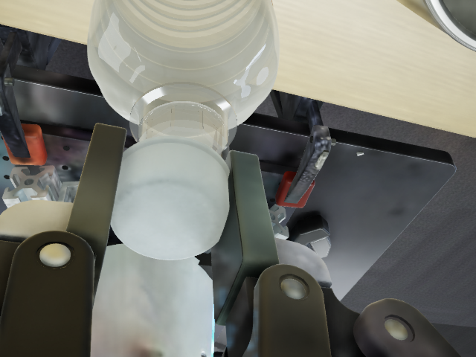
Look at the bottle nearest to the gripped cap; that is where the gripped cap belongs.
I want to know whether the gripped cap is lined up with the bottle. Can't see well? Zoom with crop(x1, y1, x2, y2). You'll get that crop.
crop(40, 20, 260, 240)
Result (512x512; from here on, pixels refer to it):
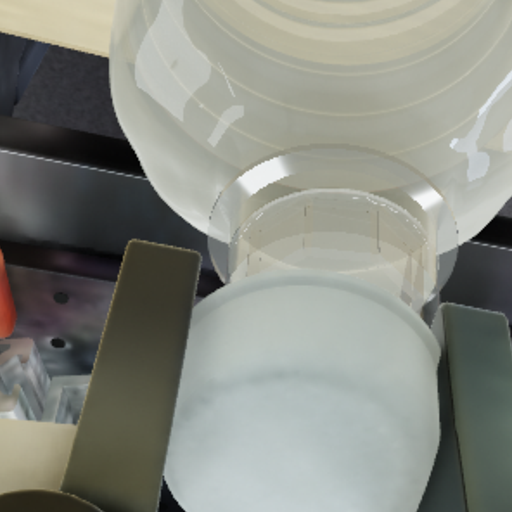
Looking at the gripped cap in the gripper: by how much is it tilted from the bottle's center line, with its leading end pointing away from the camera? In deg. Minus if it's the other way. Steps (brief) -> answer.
If it were straight, the gripped cap would be seen about 50° from end-on
It's seen about 39° from end-on
Its tail end leans 50 - 39 = 11° closer to the camera, so its leading end points farther from the camera
Answer: +11
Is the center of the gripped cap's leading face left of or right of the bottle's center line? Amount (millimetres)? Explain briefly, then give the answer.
Leading end at [306, 386], bottle at [332, 313]
Gap along the axis ≈ 16.9 mm
Pushed straight on, it lands at [311, 270]
Its miss has a component of 22.9 px left
Scale that way ≈ 8.82 px/mm
Offset = 22.9 / 8.82 = 2.6 mm
Answer: Left, 2.6 mm
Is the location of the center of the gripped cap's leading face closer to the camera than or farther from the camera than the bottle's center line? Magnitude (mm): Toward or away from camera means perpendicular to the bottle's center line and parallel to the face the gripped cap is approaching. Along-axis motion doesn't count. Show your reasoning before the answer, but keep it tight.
Leading end at [306, 386], bottle at [332, 313]
Gap along the axis ≈ 16.9 mm
Pushed straight on, it lands at [311, 270]
Its miss has a component of 42.0 px closer to the camera
Scale that way ≈ 6.16 px/mm
Offset = 42.0 / 6.16 = 6.8 mm
Answer: Closer, 6.8 mm
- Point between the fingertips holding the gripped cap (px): [306, 352]
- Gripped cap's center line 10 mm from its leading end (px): [302, 451]
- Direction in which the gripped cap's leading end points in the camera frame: [-0.07, -0.61, 0.79]
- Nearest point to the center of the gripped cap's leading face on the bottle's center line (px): [329, 427]
